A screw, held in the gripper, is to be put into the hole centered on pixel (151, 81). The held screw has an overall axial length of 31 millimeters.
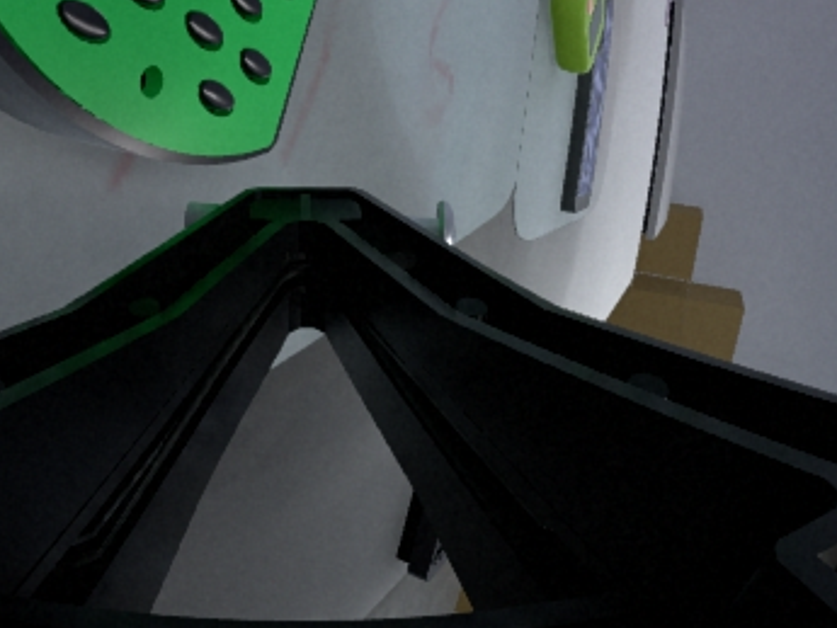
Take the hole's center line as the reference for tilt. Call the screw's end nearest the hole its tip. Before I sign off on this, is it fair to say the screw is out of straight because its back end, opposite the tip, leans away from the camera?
Yes

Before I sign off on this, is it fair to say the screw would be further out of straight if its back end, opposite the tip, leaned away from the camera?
Yes

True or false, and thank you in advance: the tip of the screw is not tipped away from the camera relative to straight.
True

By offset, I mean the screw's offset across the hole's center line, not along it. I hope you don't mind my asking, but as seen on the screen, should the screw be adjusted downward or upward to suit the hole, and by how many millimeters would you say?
Upward, 15 mm

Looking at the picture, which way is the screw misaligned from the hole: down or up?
Down

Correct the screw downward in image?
No

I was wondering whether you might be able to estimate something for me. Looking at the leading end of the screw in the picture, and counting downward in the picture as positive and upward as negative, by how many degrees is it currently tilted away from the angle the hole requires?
+7°

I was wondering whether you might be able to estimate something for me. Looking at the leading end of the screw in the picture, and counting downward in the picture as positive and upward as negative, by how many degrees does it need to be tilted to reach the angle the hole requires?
-7°
